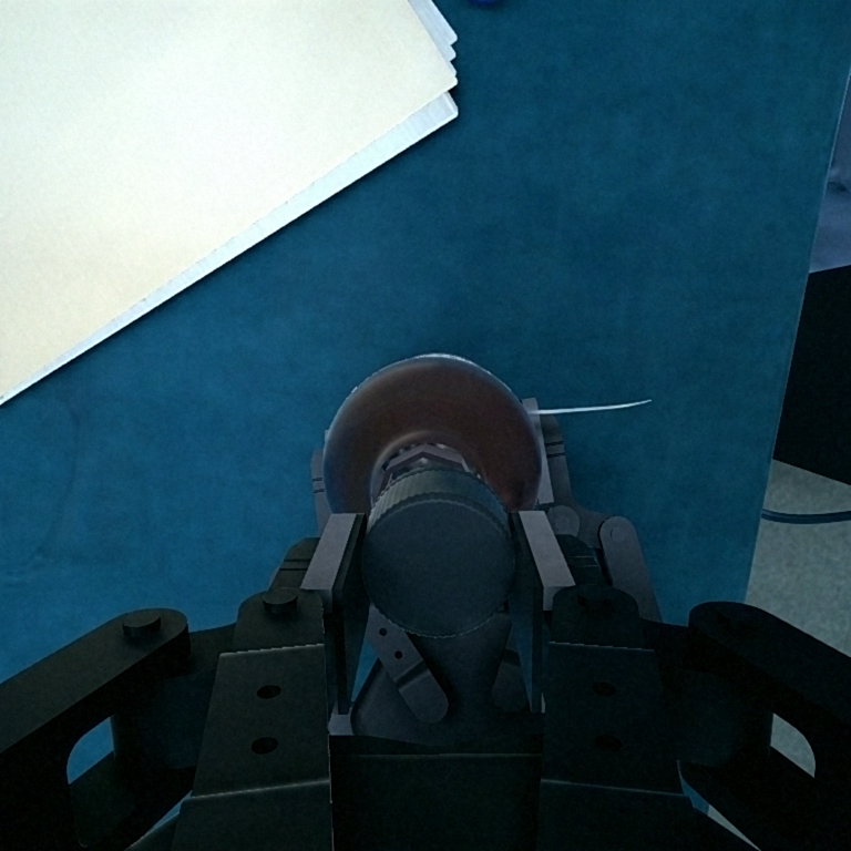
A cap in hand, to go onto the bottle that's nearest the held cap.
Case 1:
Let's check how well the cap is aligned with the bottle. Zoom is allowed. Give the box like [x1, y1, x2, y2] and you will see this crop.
[310, 440, 540, 670]
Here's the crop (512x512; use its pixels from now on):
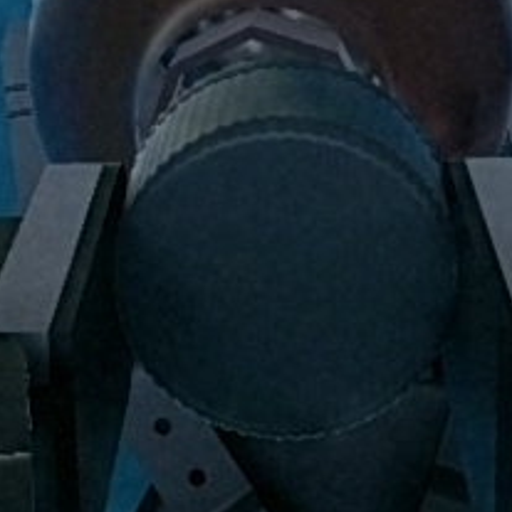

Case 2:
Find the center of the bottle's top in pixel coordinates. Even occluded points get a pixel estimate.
[262, 142]

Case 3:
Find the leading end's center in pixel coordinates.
[286, 206]

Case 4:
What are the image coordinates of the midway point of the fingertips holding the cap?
[285, 290]

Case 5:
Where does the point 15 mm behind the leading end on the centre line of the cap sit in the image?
[284, 268]

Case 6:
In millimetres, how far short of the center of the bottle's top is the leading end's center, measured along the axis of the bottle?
Can't tell exactly when looking along the axis: roughly 3 to 22 mm. A side view would help.

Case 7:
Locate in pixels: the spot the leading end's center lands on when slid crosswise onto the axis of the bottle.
[258, 173]

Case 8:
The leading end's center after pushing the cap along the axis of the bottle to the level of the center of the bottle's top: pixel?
[287, 172]

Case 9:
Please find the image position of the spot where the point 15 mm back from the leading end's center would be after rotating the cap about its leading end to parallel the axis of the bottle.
[284, 248]

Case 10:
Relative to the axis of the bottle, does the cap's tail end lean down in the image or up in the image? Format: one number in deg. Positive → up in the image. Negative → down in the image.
-7

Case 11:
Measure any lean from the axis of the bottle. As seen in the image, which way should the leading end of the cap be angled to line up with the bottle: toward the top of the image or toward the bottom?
bottom

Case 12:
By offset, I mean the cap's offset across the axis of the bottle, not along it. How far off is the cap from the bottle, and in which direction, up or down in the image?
3 mm down

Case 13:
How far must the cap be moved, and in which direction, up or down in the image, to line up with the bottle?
3 mm up
